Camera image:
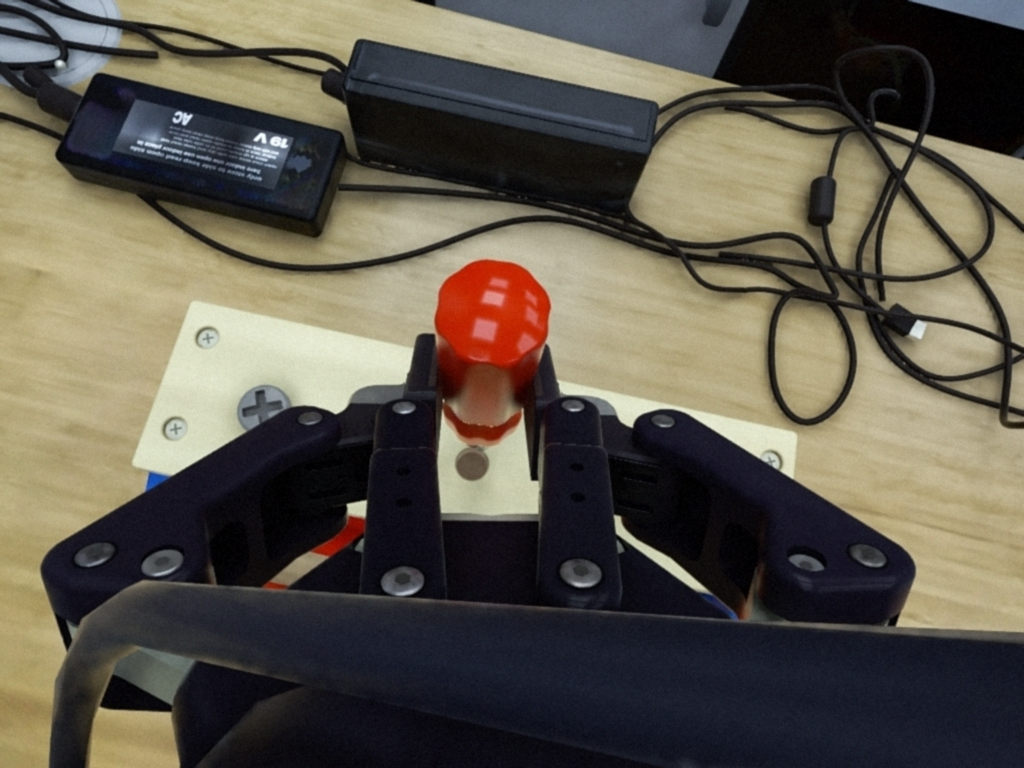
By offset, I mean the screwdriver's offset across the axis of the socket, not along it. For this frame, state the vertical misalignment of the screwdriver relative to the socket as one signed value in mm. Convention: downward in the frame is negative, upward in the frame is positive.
+7 mm

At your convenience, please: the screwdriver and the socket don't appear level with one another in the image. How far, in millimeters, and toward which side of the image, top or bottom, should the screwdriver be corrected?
Toward the bottom, 7 mm

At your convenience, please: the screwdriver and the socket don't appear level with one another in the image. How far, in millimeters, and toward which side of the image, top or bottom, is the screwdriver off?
Toward the top, 7 mm

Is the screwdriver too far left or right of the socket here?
right

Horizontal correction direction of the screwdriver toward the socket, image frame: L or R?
L
